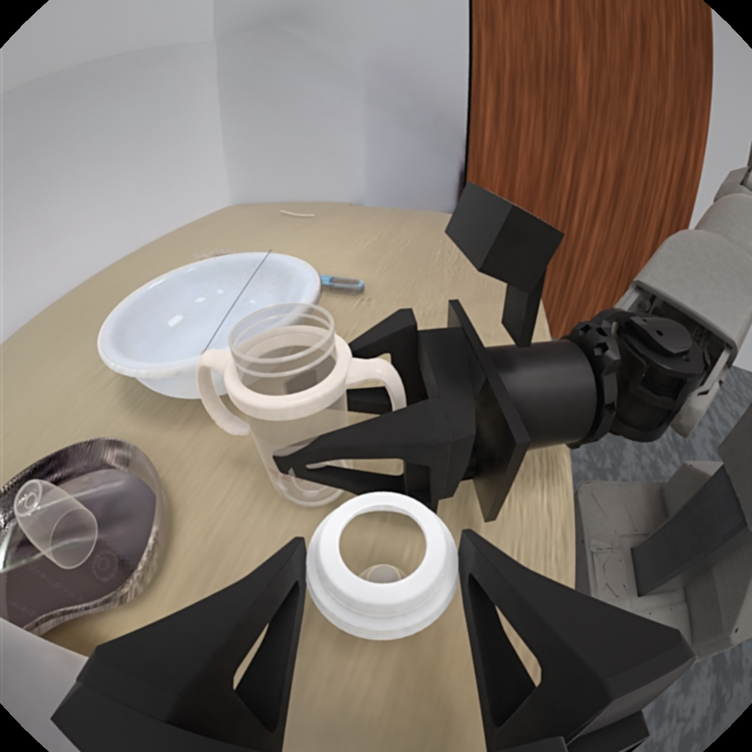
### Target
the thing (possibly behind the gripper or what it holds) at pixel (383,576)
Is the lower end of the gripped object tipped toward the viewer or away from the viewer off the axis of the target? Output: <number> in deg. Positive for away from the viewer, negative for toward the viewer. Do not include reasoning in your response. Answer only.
-1
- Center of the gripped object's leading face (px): (382, 568)
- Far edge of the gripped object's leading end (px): (385, 504)
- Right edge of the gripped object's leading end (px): (457, 568)
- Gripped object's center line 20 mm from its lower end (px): (382, 546)
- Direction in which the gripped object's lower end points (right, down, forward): [0.00, 0.77, 0.64]
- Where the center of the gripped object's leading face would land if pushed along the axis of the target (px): (381, 572)
